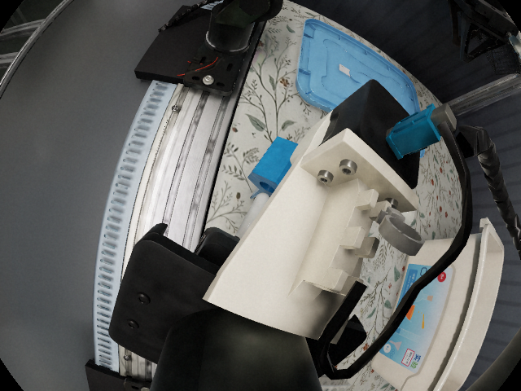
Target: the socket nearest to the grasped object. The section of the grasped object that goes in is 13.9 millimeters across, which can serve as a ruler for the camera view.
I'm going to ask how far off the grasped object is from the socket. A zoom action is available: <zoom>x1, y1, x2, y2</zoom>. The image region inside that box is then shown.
<zoom>210, 150, 310, 250</zoom>
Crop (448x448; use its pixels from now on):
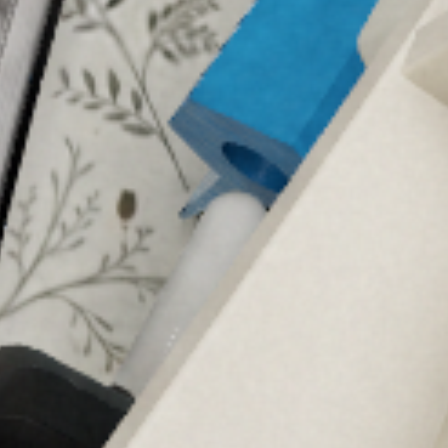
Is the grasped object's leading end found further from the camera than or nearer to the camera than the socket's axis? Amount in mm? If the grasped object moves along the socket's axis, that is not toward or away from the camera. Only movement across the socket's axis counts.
Can't tell exactly from this view: probably between 3.0 mm nearer and 7.0 mm further. A closer look or another angle would help.
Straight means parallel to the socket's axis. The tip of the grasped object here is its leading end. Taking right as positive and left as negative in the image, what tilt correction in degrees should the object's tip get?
5.3°
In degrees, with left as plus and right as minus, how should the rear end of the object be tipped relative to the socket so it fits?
+5.3°
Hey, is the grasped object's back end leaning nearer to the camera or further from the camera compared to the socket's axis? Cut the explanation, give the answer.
Nearer
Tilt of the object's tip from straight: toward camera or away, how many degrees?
Away, 6.5°
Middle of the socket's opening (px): (257, 168)
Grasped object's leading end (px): (250, 196)
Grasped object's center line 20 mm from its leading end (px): (206, 281)
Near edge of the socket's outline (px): (264, 157)
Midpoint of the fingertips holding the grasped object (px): (129, 441)
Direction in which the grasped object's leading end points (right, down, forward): [0.43, -0.82, 0.36]
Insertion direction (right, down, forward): [0.53, -0.81, 0.26]
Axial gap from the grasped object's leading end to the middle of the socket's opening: 5.1 mm
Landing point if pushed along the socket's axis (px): (263, 175)
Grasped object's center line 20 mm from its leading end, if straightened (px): (196, 279)
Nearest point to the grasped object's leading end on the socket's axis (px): (243, 189)
